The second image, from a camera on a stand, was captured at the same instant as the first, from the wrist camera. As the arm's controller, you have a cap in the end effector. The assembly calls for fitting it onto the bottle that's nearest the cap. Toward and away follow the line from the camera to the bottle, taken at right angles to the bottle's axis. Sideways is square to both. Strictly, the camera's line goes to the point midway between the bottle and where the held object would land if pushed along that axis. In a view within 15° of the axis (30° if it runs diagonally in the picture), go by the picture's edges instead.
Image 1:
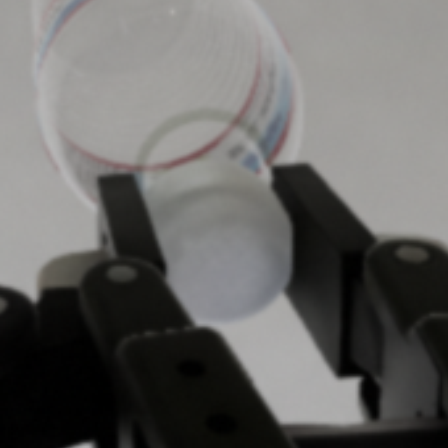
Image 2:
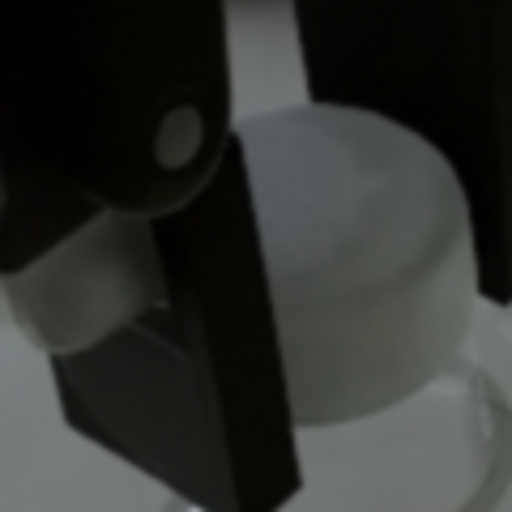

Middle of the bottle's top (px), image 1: [215, 198]
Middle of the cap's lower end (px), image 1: [205, 230]
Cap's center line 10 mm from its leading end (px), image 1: [217, 254]
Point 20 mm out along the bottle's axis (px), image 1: [241, 250]
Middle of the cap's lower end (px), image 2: [310, 307]
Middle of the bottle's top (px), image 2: [342, 365]
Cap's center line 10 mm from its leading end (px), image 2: [296, 219]
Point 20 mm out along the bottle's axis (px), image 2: [307, 182]
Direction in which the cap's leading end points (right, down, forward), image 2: [0.04, 0.66, 0.75]
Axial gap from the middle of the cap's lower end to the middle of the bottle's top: 2 mm
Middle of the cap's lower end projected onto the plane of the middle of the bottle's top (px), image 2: [314, 325]
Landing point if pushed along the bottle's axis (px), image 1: [203, 225]
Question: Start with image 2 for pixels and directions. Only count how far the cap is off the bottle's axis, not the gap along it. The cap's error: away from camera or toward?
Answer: Away from the camera.
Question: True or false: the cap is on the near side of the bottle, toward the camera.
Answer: False
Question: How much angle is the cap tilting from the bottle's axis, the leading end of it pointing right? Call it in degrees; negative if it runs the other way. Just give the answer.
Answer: -2
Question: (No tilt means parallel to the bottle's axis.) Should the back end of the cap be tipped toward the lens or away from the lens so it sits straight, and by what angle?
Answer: Away from the lens, 2°
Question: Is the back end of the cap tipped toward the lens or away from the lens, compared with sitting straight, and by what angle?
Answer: Toward the lens, 2°
